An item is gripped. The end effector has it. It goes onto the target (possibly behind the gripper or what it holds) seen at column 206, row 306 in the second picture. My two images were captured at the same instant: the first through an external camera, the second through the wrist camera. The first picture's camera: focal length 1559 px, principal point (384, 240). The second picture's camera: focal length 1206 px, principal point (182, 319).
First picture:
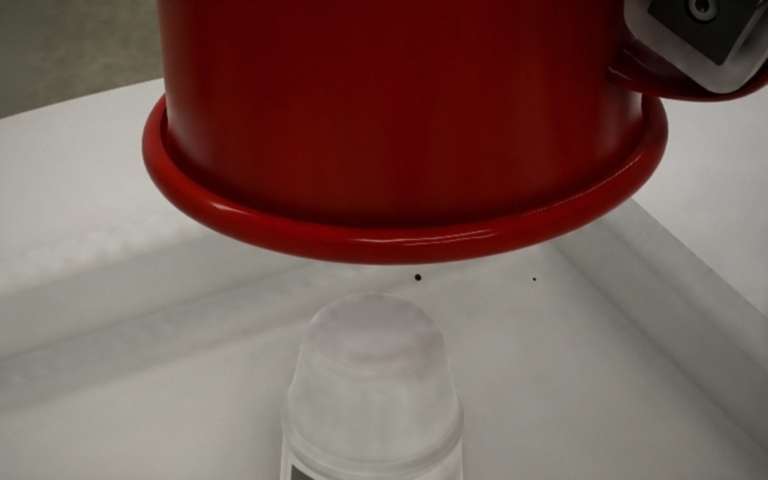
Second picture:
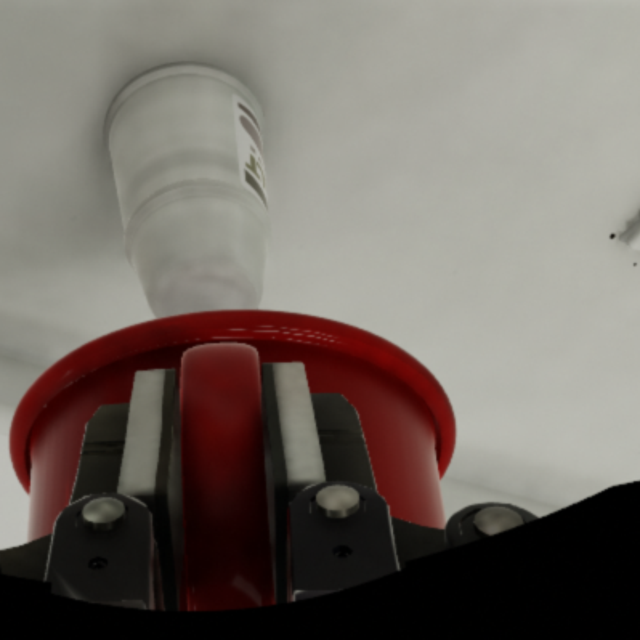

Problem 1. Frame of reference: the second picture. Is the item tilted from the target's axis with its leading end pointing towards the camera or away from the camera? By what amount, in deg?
6.2° towards
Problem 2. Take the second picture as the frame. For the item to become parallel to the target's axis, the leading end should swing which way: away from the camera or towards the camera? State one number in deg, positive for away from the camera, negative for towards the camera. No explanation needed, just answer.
6.2
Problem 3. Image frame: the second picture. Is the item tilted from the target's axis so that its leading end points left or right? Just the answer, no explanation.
Right
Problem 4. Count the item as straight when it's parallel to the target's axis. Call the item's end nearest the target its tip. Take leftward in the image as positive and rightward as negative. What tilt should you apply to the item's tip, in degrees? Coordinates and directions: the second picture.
3.7°
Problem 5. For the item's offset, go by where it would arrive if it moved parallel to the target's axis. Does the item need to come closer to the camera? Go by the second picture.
No.
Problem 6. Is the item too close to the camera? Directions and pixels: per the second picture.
Yes.
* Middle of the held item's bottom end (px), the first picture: (404, 138)
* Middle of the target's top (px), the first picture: (374, 325)
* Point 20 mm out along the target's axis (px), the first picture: (377, 244)
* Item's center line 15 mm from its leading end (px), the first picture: (402, 60)
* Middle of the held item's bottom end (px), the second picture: (230, 440)
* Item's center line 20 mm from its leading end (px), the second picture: (234, 524)
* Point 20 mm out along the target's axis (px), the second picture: (213, 366)
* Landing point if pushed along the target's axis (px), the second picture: (212, 287)
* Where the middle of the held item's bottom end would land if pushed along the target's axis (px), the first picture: (396, 340)
